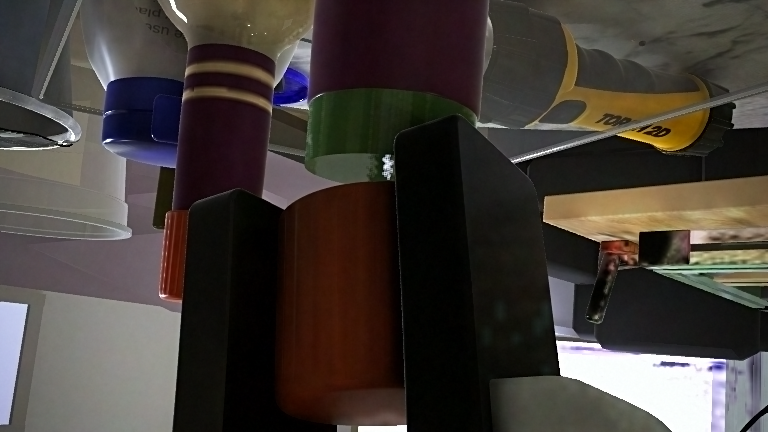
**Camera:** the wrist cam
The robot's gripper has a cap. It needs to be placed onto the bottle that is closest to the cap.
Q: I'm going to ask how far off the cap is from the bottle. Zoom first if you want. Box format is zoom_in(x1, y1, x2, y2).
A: zoom_in(160, 32, 560, 432)
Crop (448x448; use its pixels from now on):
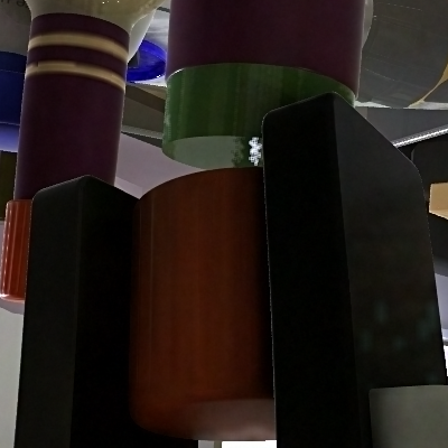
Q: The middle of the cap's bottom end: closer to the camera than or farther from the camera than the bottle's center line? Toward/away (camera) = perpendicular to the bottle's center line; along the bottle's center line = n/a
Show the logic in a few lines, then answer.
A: Leading end at [245, 215], bottle at [255, 159]
Gap along the axis ≈ 6.4 mm
Pushed straight on, it lands at [250, 156]
Its miss has a component of 2.9 px closer to the camera
Scale that way ≈ 1.97 px/mm
Offset = 2.9 / 1.97 = 1.5 mm
Answer: closer
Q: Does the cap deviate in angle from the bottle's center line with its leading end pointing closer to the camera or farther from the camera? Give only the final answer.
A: farther
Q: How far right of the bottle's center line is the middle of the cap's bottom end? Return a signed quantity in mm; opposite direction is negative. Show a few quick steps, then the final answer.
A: Leading end at [245, 215], bottle at [255, 159]
Gap along the axis ≈ 6.4 mm
Pushed straight on, it lands at [250, 156]
Its miss has a component of 5.6 px left
Scale that way ≈ 9.25 px/mm
Offset = 5.6 / 9.25 = 0.6 mm
Answer: -0.6
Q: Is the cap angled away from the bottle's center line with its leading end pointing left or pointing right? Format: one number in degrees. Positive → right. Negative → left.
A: -6
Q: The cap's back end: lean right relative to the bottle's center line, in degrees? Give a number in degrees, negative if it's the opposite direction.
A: 6
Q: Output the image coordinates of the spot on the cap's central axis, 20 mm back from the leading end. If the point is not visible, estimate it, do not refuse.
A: [250, 403]
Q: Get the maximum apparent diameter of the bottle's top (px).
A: 189 px
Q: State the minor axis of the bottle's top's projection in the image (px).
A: 40 px
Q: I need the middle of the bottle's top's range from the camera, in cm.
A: 10.1 cm
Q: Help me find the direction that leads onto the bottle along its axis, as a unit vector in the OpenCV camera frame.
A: [0.08, -0.98, 0.16]
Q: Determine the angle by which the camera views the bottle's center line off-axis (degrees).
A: 78°
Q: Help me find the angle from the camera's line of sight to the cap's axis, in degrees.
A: 66°
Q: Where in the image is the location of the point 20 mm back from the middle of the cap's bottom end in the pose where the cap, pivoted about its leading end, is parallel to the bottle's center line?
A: [229, 407]
